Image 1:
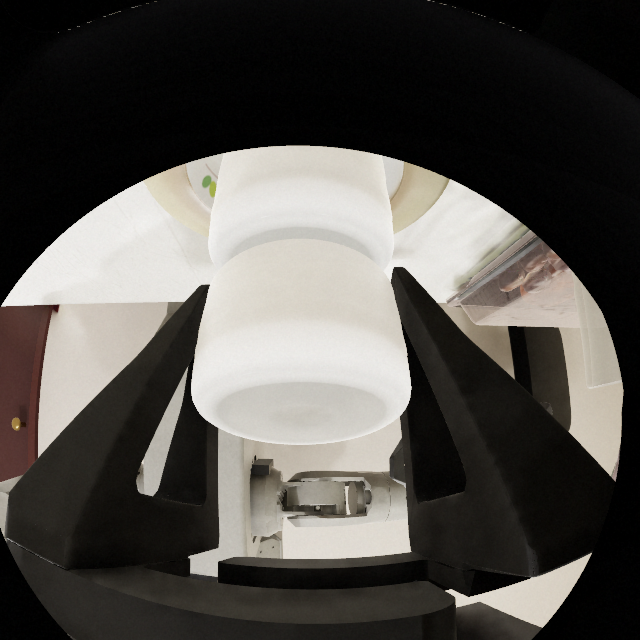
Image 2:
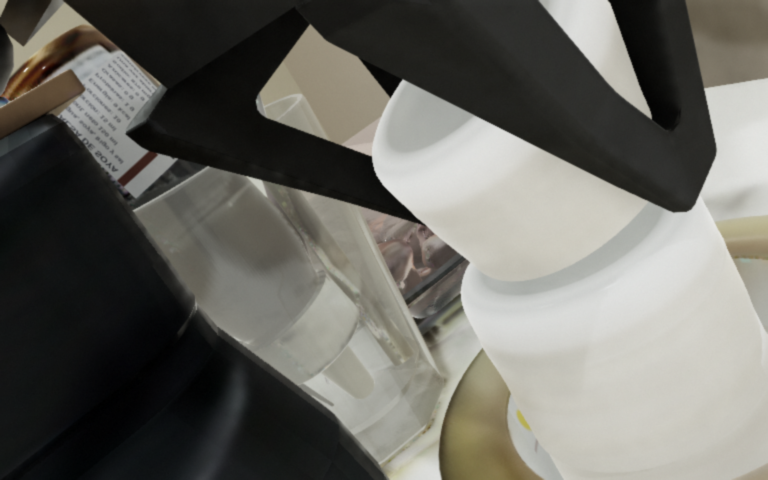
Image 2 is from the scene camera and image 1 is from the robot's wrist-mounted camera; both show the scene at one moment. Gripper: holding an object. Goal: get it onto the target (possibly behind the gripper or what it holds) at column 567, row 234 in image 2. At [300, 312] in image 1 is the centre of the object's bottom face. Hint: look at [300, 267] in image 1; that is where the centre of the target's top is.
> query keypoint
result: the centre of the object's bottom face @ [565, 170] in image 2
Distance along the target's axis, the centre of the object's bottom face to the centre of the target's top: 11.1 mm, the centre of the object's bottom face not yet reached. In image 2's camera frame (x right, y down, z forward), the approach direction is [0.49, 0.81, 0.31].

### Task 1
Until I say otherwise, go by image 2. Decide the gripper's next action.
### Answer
Swing the object's tail end 16 deg right and 12 deg farther from the camera, pivoting on its leading end. Shift the object 5 mm left and 4 mm closer to the camera. Then slide it straight on.
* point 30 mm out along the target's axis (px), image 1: [300, 375]
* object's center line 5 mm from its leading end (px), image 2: [550, 155]
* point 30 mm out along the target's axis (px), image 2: [502, 108]
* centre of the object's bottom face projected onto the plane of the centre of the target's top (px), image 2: [587, 215]
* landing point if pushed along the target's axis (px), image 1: [301, 277]

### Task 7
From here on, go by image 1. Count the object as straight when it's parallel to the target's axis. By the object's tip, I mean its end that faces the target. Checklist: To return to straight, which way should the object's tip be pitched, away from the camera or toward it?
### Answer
The tip should be pitched 20° toward the camera.

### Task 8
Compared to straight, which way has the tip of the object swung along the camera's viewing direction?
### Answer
Away from the camera

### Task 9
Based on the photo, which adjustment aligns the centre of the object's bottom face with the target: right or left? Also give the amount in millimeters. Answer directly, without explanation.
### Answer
0 mm
